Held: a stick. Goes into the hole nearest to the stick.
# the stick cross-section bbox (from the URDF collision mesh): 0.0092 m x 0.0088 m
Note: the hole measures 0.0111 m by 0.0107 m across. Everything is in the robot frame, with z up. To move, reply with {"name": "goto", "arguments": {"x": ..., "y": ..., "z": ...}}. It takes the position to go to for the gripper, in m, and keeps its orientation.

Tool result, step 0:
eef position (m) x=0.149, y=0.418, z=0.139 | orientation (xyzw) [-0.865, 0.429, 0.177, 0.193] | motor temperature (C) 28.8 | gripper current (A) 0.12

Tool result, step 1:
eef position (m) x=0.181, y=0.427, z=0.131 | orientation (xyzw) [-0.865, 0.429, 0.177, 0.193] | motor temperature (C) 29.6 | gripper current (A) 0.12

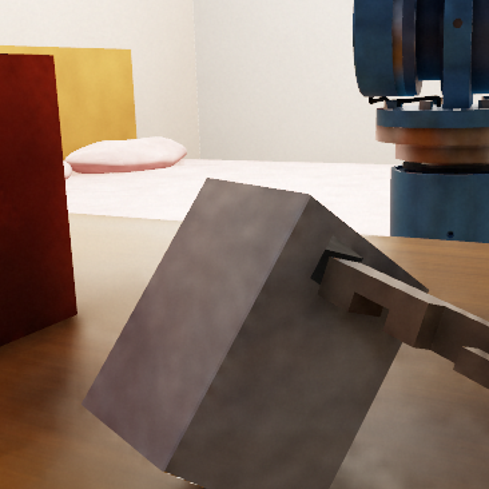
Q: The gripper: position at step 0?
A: x=0.149, y=0.418, z=0.139
